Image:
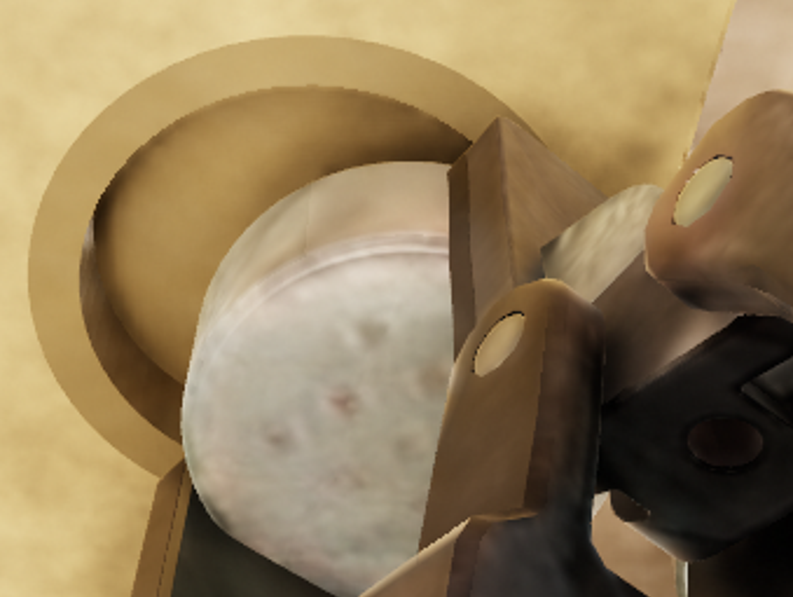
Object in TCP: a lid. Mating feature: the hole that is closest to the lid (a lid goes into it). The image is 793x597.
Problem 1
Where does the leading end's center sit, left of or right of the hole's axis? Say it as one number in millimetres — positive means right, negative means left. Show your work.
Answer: Leading end at (405, 346), hole at (312, 296)
Gap along the axis ≈ 4.6 mm
Pushed straight in, it lands at (405, 319)
Its miss has a component of 93.1 px right
Scale that way ≈ 10.11 px/mm
Offset = 93.1 / 10.11 = 9.2 mm
=> 9.2

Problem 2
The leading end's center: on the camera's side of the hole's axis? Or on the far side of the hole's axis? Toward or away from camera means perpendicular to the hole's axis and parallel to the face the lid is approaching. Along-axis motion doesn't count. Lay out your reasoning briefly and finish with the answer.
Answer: Leading end at (405, 346), hole at (312, 296)
Gap along the axis ≈ 4.6 mm
Pushed straight in, it lands at (405, 319)
Its miss has a component of 20.4 px away from the camera
Scale that way ≈ 8.4 px/mm
Offset = 20.4 / 8.4 = 2.4 mm
=> far side

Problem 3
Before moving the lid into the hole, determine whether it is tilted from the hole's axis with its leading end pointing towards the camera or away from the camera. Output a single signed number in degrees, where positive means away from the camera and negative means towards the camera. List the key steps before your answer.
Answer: Leading end at (405, 346)
10 mm back along its center line: (406, 402)
If it were straight, that would be at (406, 407)
The difference has a component of 5.1 px towards the camera
At about 8.69 px/mm, that's 5.1 / 8.69 = 0.6 mm
Its back end leans asin(0.6 / 10) = 3° that way, so its leading end points away from the camera
=> 3

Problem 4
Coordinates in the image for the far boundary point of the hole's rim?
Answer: (310, 480)

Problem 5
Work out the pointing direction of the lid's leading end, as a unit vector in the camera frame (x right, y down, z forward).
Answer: [-0.05, -0.48, 0.88]

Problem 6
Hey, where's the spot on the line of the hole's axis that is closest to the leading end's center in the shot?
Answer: (310, 322)
